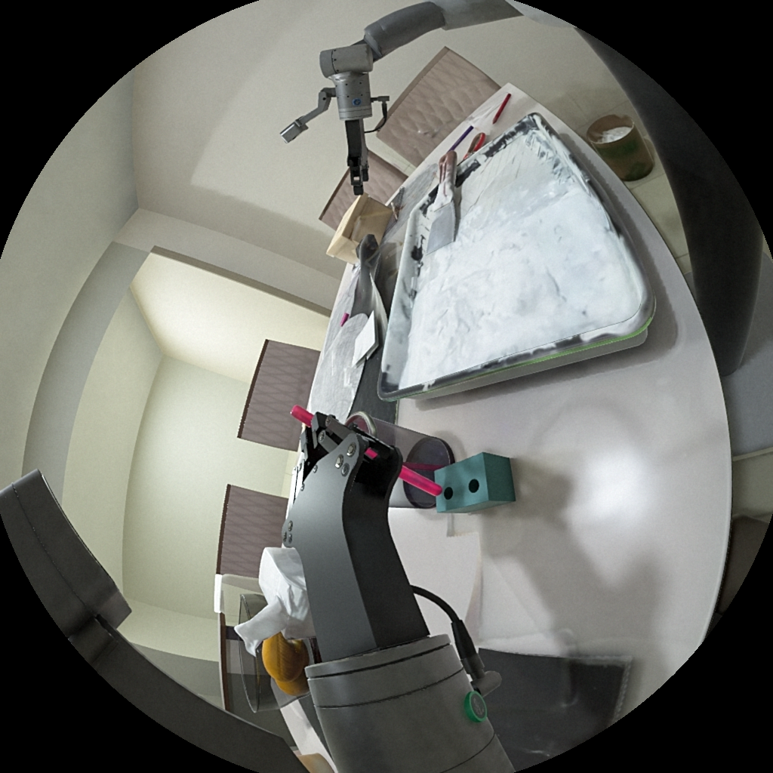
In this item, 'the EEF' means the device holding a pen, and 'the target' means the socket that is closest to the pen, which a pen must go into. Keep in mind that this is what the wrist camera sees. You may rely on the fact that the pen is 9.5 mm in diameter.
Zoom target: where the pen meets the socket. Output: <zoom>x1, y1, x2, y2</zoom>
<zoom>370, 440, 470, 540</zoom>
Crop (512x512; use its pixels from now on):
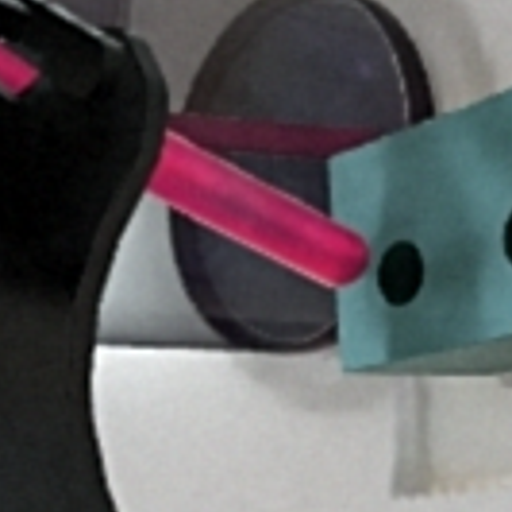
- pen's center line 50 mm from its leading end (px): (101, 131)

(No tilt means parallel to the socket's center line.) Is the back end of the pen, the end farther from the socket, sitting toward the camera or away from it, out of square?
Away from it

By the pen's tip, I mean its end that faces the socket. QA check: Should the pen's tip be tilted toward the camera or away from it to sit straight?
The tip should be tilted 8° away from the camera.
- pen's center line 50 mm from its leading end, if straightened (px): (94, 234)
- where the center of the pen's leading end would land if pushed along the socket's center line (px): (388, 268)
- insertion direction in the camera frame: [0.84, 0.30, 0.46]
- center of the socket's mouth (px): (400, 273)
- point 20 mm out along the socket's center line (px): (308, 264)

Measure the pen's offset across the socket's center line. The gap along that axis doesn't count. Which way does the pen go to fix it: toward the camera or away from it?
Toward the camera, 3.0 mm.

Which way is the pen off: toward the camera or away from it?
Away from the camera, 3.0 mm.
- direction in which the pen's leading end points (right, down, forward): [0.82, 0.53, 0.23]
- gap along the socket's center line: 7.4 mm
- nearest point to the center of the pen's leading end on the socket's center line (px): (367, 270)
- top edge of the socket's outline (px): (404, 239)
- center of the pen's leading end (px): (355, 264)
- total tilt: 19°
